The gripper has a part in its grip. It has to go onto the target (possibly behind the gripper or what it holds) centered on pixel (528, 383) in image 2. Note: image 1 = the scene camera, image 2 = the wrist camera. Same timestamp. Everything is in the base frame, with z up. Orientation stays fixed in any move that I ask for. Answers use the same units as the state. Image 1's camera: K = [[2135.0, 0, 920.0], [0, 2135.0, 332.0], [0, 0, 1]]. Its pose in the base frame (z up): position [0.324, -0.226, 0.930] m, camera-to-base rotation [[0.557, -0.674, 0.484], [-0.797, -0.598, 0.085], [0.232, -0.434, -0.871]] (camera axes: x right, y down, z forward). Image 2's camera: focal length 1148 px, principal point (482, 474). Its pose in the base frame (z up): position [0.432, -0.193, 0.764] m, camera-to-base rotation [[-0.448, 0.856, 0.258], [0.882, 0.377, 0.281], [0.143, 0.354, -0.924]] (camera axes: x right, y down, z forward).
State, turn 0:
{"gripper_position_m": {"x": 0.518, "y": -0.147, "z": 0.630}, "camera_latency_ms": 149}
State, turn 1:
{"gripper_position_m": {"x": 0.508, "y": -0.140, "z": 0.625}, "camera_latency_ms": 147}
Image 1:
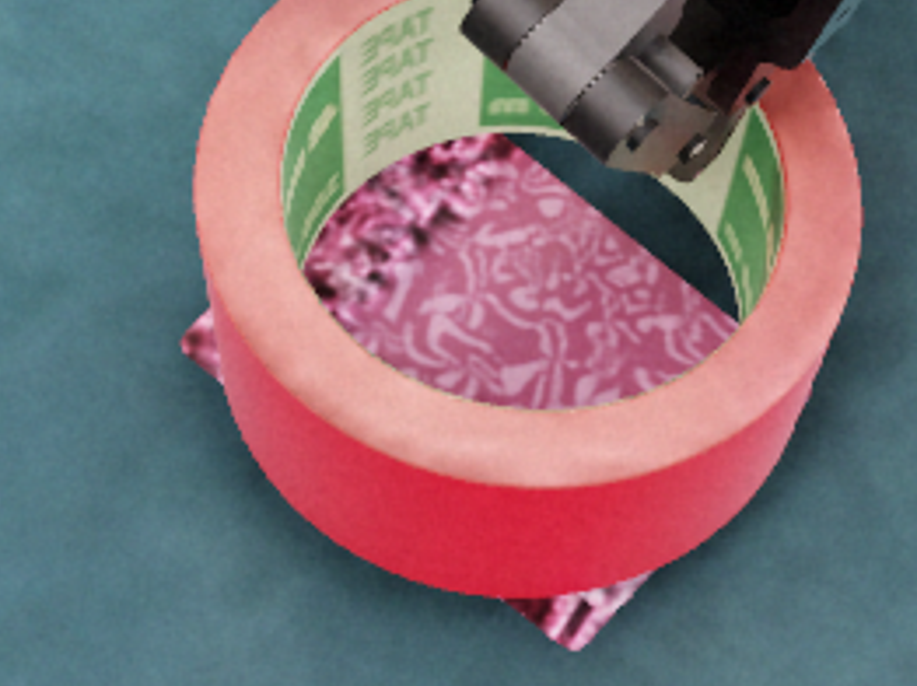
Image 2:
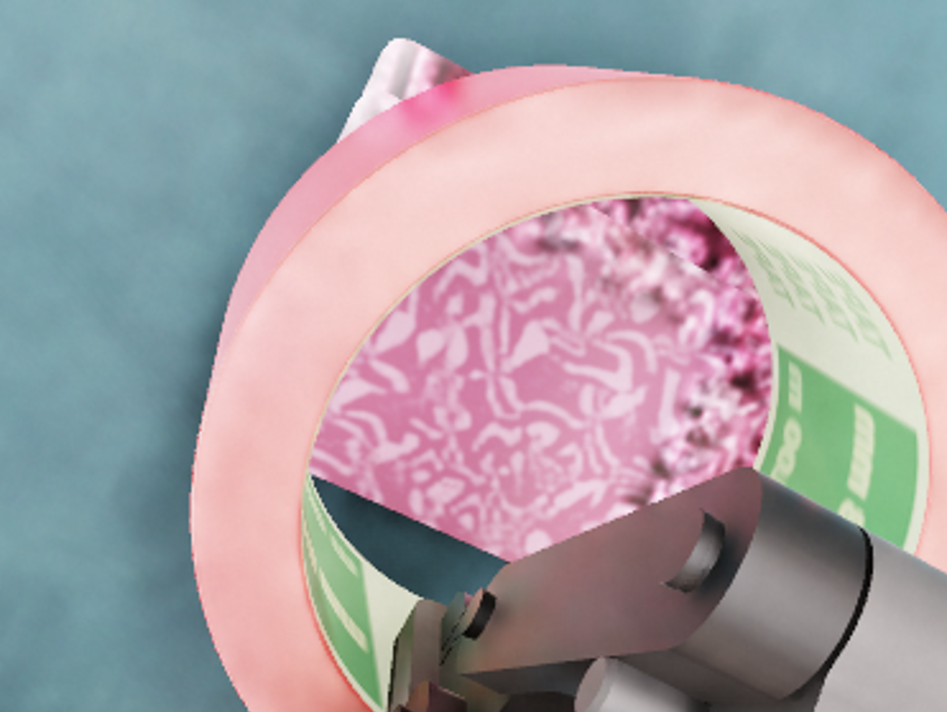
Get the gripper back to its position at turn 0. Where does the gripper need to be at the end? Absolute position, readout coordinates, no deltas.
{"x": 0.518, "y": -0.147, "z": 0.630}
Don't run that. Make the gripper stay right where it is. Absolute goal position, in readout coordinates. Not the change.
{"x": 0.508, "y": -0.140, "z": 0.625}
